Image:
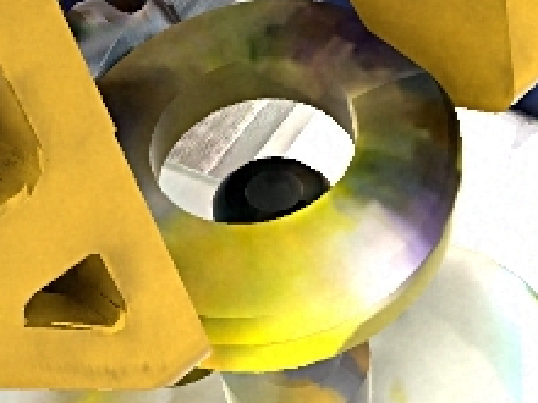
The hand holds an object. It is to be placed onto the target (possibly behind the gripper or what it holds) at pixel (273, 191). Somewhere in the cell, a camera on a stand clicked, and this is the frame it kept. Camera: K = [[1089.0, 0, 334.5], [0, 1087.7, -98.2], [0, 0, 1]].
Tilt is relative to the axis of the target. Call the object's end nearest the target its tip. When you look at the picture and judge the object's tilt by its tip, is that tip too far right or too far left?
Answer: The tip is too far right.
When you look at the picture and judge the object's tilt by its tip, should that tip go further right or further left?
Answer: The tip should go further left.
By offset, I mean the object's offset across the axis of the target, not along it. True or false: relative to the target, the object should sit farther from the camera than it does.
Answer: True
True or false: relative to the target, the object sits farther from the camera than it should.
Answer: False
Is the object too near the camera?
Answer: Yes
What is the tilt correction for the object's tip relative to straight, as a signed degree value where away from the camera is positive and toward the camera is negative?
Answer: -5°
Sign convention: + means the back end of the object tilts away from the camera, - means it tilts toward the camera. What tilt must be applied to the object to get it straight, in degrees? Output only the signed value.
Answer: +5
